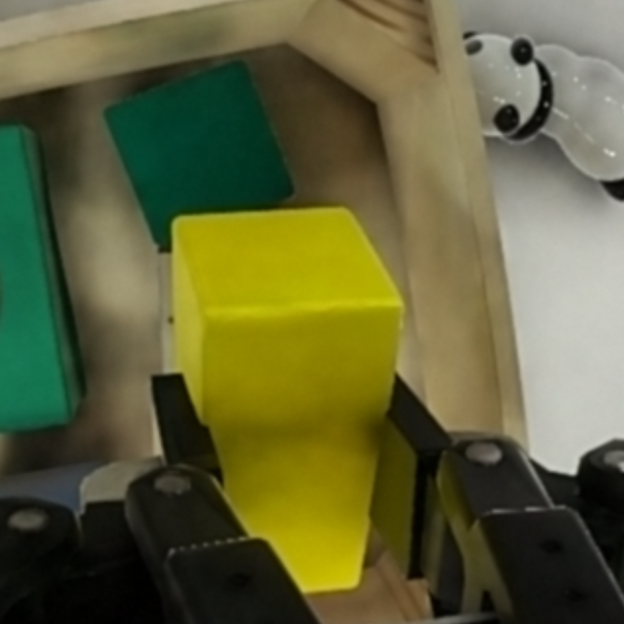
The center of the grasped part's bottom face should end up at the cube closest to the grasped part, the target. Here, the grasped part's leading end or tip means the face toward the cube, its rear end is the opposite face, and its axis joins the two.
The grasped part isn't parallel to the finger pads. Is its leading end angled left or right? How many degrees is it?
right, 0.1°
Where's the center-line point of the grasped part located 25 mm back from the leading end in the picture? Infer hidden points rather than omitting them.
[283, 455]
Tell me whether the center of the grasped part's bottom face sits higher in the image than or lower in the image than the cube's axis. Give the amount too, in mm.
lower, 3.5 mm
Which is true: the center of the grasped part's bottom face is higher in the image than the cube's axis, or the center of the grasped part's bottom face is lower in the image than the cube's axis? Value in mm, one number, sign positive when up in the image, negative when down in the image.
-3.5
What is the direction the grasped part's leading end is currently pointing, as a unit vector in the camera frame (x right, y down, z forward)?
[-0.06, -0.62, 0.78]
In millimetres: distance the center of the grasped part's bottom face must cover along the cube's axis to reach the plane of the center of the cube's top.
Can't tell exactly when looking along the axis: probably 7 to 27 mm. A side view would settle it.
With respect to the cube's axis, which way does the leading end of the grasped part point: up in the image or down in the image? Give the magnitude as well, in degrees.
up, 27.2°
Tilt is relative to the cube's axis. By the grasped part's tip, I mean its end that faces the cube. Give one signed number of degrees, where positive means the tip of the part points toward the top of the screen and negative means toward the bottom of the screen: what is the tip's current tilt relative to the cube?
27.2
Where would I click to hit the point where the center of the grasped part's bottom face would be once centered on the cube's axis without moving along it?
[247, 340]
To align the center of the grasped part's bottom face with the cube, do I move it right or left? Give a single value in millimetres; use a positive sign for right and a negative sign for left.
-1.8
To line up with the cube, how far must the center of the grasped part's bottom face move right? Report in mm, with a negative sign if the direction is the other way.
-1.8
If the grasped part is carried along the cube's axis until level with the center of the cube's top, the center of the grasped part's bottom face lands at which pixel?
[248, 346]
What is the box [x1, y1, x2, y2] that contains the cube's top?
[156, 245, 320, 410]
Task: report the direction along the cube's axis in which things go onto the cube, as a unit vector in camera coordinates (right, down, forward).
[0.05, -0.19, 0.98]
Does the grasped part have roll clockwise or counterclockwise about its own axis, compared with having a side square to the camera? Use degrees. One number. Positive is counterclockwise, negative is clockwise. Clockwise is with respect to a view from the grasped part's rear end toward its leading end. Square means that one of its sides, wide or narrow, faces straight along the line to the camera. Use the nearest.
-14.9
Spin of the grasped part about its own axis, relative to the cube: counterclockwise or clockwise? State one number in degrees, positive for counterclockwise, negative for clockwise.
0.5
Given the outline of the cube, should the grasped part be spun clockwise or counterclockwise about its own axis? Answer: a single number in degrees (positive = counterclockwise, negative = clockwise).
-0.5
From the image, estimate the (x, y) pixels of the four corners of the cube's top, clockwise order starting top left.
[156, 250], [318, 245], [320, 405], [162, 410]
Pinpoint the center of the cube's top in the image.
[240, 328]
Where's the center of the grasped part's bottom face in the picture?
[256, 360]
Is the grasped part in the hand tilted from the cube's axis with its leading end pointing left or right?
left
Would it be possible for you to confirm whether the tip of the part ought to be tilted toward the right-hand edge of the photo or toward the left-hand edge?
It ought to be tilted toward the right-hand edge.
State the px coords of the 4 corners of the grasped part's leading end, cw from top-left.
[171, 215], [350, 206], [322, 477], [175, 490]
